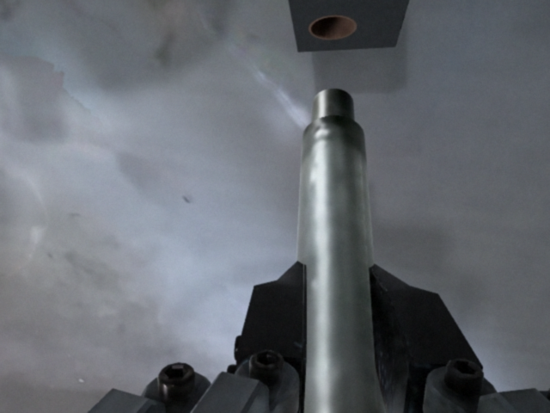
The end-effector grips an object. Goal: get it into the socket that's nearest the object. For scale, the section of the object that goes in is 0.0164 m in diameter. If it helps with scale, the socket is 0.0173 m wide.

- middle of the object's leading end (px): [332, 105]
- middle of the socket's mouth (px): [332, 28]
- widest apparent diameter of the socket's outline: 43 px
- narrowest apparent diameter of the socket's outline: 22 px
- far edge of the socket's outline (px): [332, 38]
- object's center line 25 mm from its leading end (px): [333, 151]
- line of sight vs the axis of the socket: 62°
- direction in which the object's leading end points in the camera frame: [0.07, -0.80, 0.60]
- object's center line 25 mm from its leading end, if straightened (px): [332, 167]
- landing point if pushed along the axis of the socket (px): [332, 26]
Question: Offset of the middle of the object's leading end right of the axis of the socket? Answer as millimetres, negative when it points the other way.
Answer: -0.1
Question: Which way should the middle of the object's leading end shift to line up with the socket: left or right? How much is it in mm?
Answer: 0.1 mm right
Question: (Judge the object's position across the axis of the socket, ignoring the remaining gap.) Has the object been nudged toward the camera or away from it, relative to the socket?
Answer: Toward it
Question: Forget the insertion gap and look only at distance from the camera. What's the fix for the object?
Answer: Move it away from the camera.
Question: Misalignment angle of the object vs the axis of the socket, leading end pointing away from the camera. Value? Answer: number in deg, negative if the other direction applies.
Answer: 31
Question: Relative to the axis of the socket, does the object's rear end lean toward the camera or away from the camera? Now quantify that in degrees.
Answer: 31° toward
